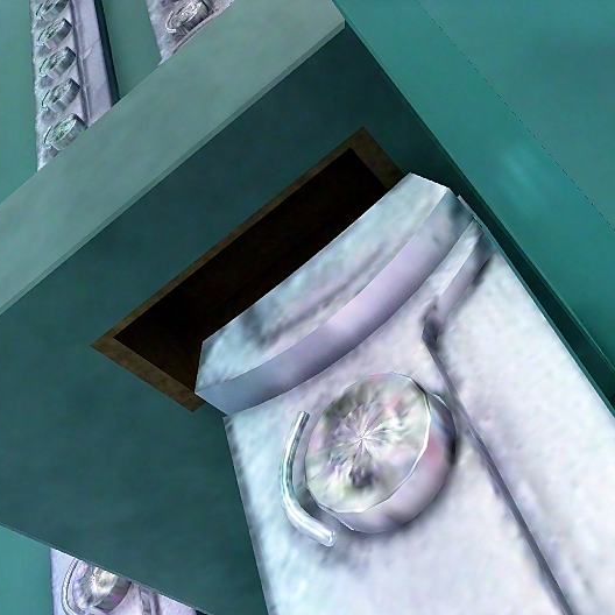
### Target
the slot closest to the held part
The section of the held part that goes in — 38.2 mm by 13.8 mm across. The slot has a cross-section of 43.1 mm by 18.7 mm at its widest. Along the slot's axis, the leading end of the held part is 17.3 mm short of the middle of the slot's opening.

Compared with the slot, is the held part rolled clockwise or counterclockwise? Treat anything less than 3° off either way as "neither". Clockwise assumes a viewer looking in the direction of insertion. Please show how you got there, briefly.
Across its leading end, its midline runs from (224, 381) to (458, 193)
Matched to the slot, that would run from (222, 379) to (460, 195)
So it's rolled about 1° counterclockwise
Answer: neither
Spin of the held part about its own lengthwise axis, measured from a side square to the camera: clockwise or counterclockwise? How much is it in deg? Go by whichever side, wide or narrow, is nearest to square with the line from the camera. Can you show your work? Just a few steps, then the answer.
Across its leading end, its midline runs from (224, 381) to (458, 193)
Square to the camera, that would run from (195, 351) to (477, 229)
So it's rolled about 19° counterclockwise
Answer: counterclockwise, 19°
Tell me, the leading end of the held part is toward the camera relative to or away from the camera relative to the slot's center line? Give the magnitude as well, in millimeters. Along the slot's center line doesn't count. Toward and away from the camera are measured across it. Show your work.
Leading end at (337, 290), slot at (270, 282)
Gap along the axis ≈ 17.3 mm
Pushed straight in, it lands at (304, 214)
Its miss has a component of 50.6 px toward the camera
Scale that way ≈ 5.67 px/mm
Offset = 50.6 / 5.67 = 8.9 mm
Answer: toward, 8.9 mm
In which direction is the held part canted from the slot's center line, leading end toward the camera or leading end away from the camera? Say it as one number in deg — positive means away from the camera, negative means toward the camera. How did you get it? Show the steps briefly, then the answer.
If it were straight, the held part would be seen about 41° from end-on
It's seen about 39° from end-on
Its rear end leans 41 - 39 = 2° toward the camera, so its leading end points away from the camera
Answer: 2
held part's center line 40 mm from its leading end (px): (447, 541)
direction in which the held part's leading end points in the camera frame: [-0.30, -0.62, 0.73]
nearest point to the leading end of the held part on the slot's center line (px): (298, 361)
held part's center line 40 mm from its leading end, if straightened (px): (451, 548)
